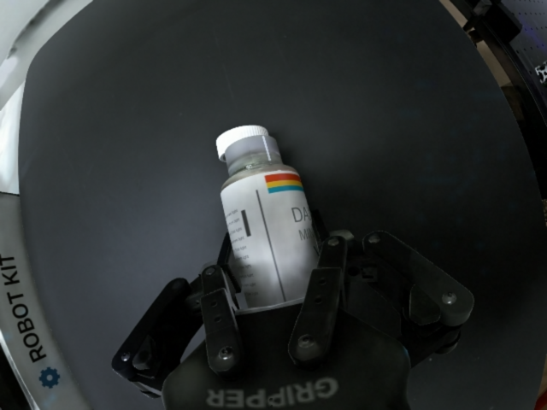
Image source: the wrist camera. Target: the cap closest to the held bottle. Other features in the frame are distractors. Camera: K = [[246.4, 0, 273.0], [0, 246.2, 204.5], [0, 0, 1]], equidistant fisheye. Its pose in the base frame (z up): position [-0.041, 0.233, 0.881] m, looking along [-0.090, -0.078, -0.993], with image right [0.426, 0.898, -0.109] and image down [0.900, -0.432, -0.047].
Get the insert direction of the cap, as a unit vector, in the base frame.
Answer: [-0.98, 0.21, 0.00]
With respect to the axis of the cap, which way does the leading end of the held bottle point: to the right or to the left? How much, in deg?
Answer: Left, 1°
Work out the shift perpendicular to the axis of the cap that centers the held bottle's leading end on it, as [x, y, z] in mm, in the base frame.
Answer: [-1.5, -7.2, -21.2]
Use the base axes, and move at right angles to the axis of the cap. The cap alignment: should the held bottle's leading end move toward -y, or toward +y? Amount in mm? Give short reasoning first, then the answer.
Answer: Move to the right ≈ -4.2 mm, along [0.20, 0.97, -0.15]
Move further from the camera ≈ 22.0 mm, along [-0.03, -0.14, -0.99]
y: -4.2 × 0.97 + 22.0 × -0.14 = -7.2 mm
So: -y, 7.2 mm
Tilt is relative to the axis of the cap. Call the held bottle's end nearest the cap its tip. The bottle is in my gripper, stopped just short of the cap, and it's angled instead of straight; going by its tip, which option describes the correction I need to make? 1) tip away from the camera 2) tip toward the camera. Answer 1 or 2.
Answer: 2
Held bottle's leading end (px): (250, 148)
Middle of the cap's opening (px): (245, 153)
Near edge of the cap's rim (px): (243, 146)
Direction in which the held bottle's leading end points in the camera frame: [-0.25, -0.95, 0.19]
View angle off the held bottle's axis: 65°
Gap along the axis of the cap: 4.2 mm
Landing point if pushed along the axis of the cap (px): (249, 142)
